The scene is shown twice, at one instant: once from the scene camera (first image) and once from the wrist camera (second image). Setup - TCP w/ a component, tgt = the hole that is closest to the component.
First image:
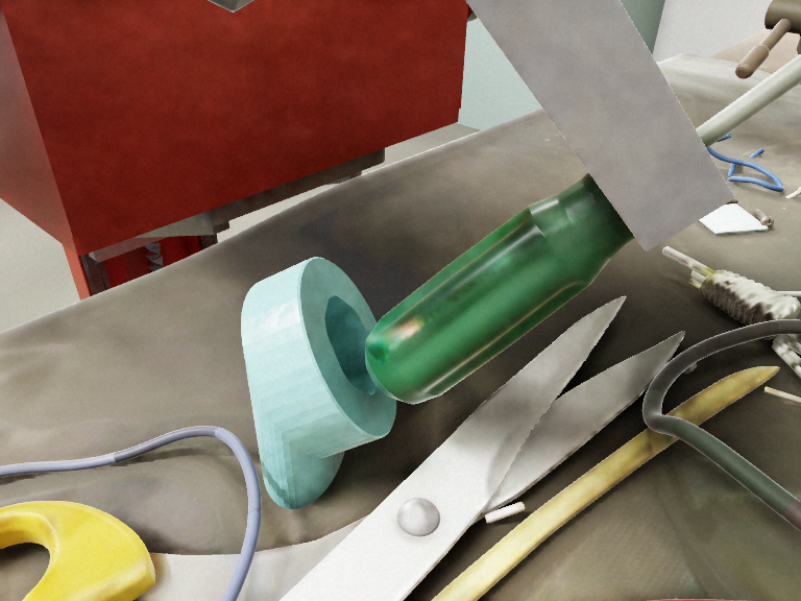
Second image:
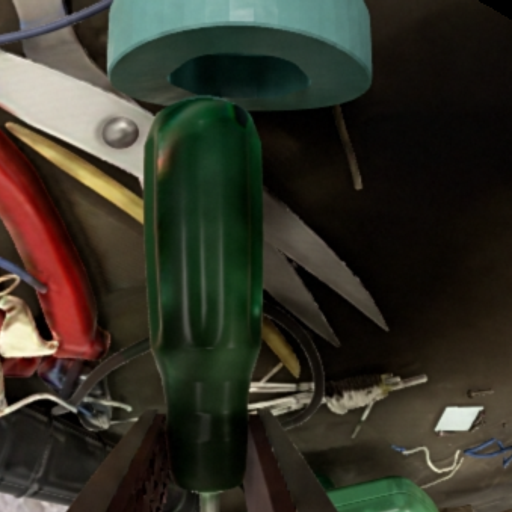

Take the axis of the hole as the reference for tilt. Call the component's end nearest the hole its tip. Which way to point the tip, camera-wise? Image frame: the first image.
Toward the camera.
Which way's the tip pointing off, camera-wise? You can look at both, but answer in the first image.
Away from the camera.
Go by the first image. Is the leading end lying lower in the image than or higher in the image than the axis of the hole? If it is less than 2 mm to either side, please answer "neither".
lower
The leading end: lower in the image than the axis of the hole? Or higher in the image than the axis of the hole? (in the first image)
lower
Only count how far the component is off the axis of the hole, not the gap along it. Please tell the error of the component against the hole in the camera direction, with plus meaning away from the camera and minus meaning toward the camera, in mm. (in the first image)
-1.8 mm
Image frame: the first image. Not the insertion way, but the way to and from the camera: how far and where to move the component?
1.8 mm farther from the camera
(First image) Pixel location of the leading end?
(381, 377)
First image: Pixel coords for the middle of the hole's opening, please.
(353, 344)
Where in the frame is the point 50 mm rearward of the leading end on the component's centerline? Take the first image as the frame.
(517, 276)
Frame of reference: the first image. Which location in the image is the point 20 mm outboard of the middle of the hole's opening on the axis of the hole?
(412, 320)
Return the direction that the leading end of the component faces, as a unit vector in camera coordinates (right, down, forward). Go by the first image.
[-0.72, 0.58, 0.39]
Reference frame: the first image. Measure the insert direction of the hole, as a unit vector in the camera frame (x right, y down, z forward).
[-0.89, 0.37, 0.28]
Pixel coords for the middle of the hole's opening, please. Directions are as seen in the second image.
(239, 78)
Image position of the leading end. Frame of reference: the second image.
(202, 108)
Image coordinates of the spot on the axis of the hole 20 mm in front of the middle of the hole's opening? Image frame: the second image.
(239, 152)
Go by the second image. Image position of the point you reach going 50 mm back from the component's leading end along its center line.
(204, 289)
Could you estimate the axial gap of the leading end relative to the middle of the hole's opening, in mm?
5.3 mm
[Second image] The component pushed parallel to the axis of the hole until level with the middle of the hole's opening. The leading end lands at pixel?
(202, 90)
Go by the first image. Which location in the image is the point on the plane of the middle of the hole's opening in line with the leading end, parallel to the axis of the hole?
(365, 383)
